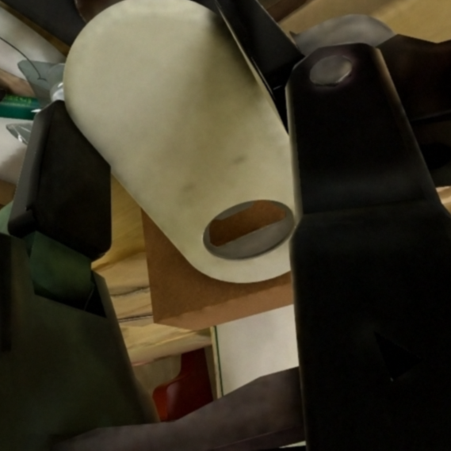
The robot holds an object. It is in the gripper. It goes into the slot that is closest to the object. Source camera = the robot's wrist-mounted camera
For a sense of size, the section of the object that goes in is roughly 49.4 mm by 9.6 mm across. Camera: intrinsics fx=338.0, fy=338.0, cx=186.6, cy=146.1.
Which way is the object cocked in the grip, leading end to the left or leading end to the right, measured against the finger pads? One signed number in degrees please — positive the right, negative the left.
-1
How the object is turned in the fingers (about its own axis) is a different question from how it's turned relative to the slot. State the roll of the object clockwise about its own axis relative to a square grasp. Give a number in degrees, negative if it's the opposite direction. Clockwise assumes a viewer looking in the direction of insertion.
0
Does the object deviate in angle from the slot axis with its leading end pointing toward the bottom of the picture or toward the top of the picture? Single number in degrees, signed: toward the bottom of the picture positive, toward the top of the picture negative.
23
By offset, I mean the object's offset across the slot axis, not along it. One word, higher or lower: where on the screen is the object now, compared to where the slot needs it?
lower
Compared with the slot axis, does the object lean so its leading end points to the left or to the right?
right
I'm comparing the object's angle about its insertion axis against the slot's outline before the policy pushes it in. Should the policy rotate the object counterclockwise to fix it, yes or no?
No.
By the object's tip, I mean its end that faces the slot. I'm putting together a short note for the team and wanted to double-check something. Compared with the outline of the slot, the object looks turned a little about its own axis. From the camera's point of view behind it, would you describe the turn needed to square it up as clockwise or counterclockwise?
Clockwise
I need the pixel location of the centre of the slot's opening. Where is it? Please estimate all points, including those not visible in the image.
(264, 244)
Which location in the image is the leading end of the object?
(277, 269)
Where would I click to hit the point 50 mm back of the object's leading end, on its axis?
(213, 175)
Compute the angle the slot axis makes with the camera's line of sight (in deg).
19°
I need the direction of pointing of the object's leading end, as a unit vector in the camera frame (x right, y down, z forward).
[0.51, 0.74, 0.44]
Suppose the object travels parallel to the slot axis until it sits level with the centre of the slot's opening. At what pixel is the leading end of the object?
(279, 272)
